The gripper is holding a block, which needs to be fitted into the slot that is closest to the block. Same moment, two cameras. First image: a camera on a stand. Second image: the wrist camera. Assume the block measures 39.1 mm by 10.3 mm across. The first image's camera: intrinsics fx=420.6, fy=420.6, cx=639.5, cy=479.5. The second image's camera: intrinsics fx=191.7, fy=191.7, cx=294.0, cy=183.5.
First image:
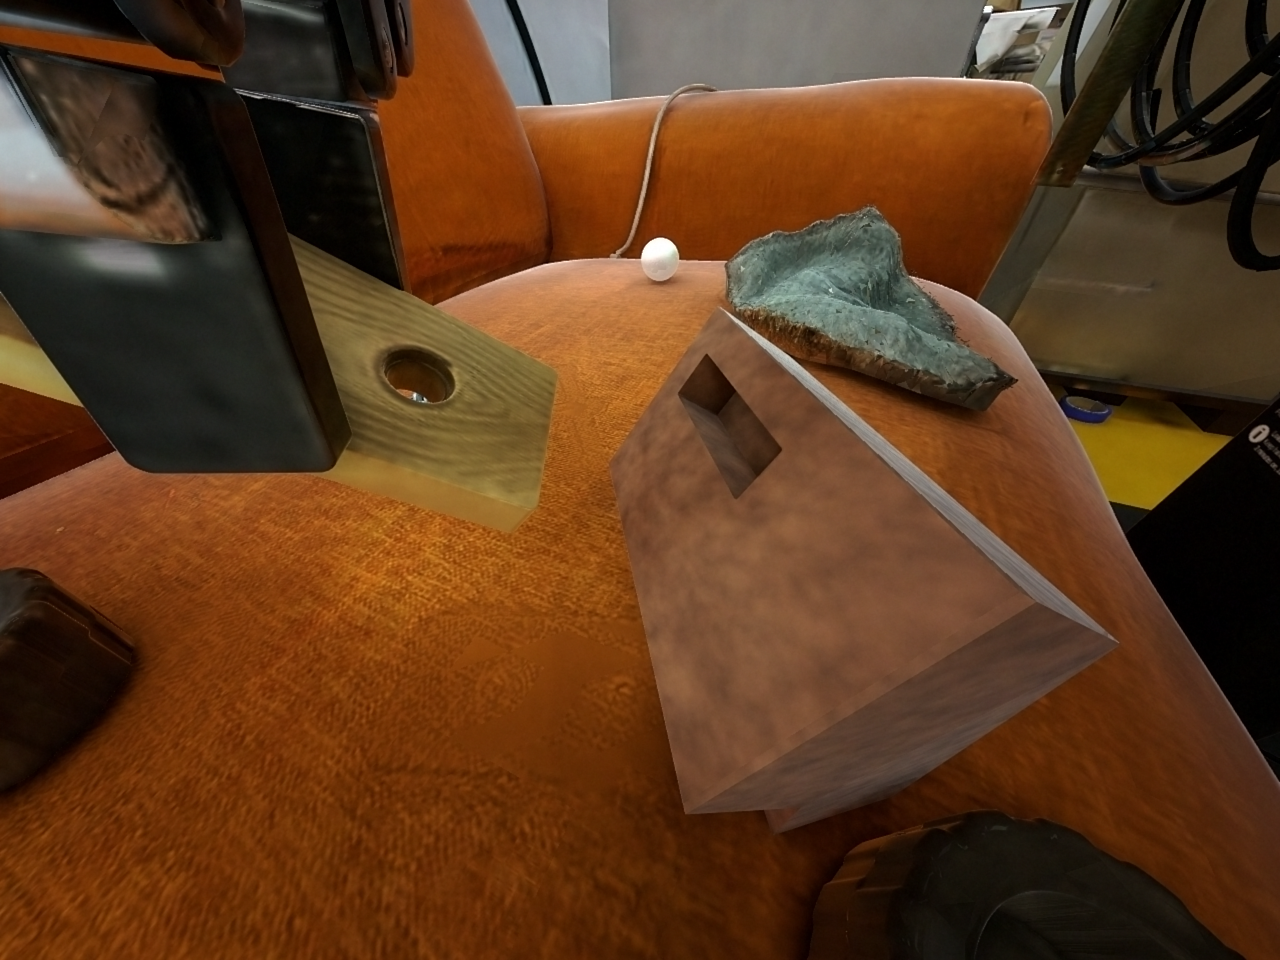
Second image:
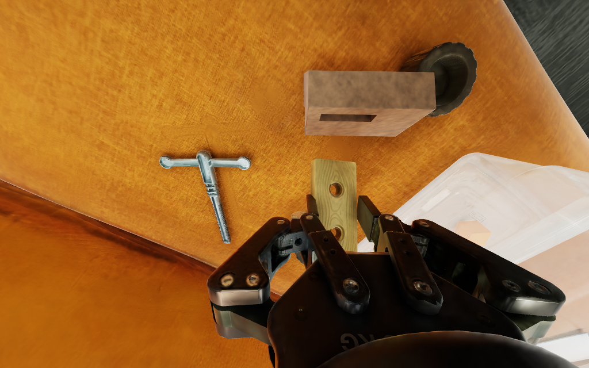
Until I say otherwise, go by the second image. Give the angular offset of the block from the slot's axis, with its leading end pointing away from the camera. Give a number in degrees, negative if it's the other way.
1

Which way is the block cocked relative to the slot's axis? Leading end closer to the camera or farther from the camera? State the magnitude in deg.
1° farther

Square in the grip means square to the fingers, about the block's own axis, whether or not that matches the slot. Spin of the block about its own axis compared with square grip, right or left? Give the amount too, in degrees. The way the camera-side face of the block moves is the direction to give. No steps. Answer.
18° right

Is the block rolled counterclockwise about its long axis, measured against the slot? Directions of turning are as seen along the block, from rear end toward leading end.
No

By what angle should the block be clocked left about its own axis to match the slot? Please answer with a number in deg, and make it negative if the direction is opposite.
17

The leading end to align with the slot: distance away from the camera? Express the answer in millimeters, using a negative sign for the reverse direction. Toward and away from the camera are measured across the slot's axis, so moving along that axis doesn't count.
-24.0

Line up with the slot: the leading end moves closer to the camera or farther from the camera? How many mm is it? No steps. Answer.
24.0 mm closer
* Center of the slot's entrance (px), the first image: [718, 415]
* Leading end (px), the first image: [539, 445]
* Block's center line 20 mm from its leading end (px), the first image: [442, 405]
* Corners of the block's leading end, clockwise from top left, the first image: [559, 370], [537, 512], [514, 535], [540, 397]
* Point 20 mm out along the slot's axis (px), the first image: [639, 372]
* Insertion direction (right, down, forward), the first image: [0.82, 0.33, 0.47]
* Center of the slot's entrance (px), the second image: [346, 118]
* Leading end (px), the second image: [333, 161]
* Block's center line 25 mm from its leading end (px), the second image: [333, 189]
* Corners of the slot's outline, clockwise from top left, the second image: [321, 113], [377, 114], [370, 121], [319, 121]
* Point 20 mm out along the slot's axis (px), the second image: [347, 143]
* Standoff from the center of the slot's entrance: 28.1 mm
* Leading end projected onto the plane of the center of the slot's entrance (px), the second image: [333, 130]
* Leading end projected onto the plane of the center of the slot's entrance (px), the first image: [646, 487]
